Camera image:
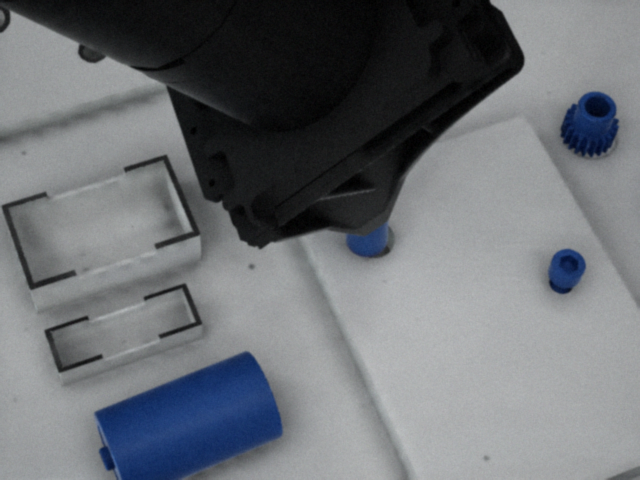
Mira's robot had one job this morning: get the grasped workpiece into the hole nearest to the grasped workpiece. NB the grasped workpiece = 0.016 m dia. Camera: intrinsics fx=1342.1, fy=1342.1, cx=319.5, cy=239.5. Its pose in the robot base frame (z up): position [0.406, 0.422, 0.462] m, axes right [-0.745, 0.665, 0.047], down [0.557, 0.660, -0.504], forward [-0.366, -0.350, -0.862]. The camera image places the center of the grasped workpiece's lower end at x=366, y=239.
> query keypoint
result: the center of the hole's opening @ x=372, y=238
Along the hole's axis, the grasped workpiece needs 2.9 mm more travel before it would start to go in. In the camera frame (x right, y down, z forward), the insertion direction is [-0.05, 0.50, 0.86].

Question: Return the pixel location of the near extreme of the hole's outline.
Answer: x=369, y=257

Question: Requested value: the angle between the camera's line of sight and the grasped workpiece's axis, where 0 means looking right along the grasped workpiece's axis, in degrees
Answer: 29

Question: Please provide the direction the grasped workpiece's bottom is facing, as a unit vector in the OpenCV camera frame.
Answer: [0.02, 0.49, 0.87]

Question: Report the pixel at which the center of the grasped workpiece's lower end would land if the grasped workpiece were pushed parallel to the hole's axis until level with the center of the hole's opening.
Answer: x=366, y=243

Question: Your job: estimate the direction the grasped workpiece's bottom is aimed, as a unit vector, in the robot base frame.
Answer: [-0.06, 0.03, -1.00]

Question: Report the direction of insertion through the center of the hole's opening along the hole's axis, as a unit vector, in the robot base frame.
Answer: [0.00, 0.00, -1.00]

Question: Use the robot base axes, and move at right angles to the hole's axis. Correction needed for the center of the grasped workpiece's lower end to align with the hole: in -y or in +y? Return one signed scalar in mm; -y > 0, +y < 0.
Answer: -0.2

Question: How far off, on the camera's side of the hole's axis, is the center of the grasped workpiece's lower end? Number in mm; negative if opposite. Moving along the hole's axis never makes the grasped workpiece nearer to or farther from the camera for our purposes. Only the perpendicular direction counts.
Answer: 2.5

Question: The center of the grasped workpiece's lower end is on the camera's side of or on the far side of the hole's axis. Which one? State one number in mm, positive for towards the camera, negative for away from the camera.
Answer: 2.5
